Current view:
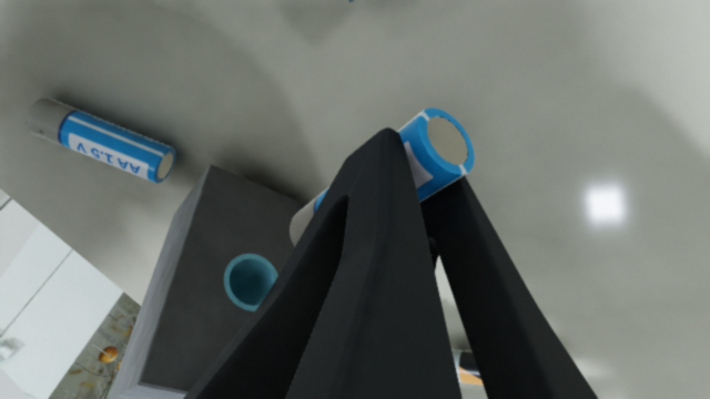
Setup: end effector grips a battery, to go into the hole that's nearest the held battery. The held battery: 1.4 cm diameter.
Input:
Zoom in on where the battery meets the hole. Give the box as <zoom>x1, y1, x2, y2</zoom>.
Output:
<zoom>150, 30, 490, 370</zoom>
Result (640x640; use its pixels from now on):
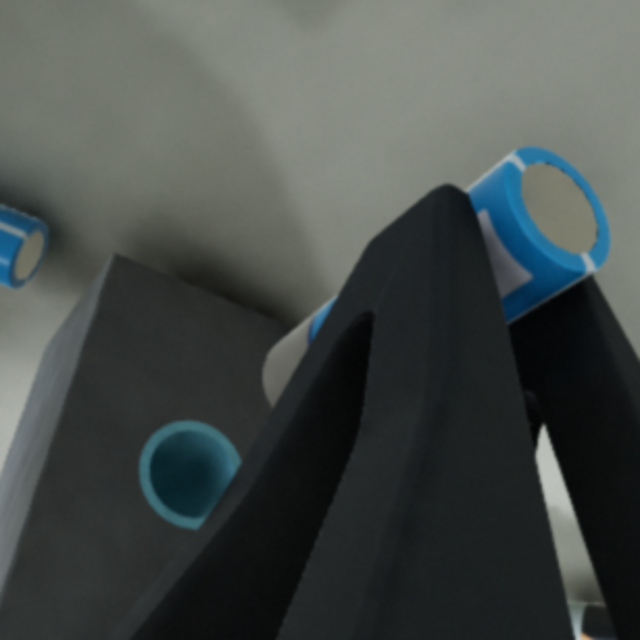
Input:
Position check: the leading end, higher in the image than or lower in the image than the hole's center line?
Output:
higher
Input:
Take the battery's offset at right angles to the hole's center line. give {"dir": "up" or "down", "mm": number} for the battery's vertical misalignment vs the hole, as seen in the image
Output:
{"dir": "up", "mm": 1.9}
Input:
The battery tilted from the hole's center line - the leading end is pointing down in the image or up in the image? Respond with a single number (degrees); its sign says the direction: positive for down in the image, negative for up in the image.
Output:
0
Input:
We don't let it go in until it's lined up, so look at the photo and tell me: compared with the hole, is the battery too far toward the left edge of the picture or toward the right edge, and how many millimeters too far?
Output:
Toward the right edge, 1.0 mm
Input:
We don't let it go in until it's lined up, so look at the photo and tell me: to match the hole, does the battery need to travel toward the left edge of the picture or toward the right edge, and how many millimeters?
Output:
Toward the left edge, 1.0 mm
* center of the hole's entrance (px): (193, 473)
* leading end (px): (302, 389)
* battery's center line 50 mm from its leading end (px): (560, 207)
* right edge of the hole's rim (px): (234, 481)
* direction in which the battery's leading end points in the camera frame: [-0.56, 0.41, 0.72]
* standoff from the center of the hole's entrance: 34.5 mm
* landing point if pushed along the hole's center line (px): (200, 463)
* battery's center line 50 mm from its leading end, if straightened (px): (557, 204)
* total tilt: 0 deg
